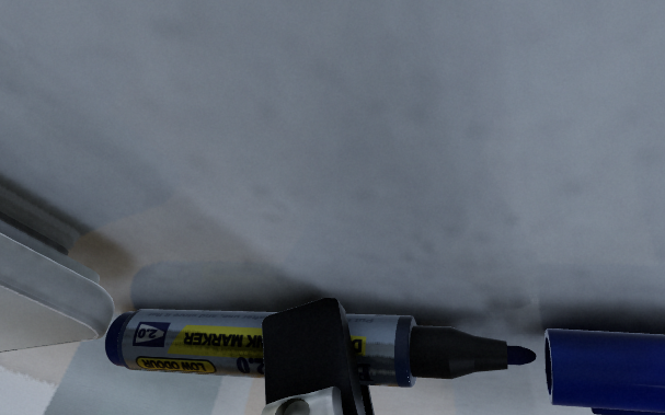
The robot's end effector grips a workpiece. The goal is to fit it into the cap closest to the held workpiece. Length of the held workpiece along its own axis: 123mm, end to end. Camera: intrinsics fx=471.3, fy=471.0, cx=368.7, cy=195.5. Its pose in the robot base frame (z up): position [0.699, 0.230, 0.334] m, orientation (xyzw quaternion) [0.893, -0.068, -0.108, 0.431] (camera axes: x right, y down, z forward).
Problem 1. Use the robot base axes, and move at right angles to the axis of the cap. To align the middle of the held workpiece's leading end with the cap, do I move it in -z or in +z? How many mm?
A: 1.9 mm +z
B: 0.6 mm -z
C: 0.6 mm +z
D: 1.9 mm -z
A

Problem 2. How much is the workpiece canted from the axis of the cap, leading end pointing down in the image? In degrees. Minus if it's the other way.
-0.7

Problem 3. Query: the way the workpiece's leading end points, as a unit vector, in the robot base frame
[1.00, 0.01, -0.01]

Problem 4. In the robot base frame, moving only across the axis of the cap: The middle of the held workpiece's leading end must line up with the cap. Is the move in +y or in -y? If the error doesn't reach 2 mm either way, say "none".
none

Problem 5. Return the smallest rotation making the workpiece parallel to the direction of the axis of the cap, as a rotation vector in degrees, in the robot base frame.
[0, -1, -1]

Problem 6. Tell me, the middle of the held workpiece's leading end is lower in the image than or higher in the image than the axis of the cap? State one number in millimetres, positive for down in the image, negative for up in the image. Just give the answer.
-2.1

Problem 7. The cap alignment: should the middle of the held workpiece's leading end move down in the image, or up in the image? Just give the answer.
down

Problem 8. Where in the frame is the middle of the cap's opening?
[548, 365]

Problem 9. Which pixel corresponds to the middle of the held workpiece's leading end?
[536, 356]

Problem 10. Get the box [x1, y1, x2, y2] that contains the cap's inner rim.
[545, 336, 551, 395]

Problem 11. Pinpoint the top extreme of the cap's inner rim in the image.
[546, 336]

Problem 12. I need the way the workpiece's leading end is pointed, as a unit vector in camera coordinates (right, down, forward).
[0.97, -0.04, -0.25]

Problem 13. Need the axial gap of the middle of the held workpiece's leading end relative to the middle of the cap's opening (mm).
2.7

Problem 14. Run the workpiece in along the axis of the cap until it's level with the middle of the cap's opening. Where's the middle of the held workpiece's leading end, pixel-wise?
[547, 356]
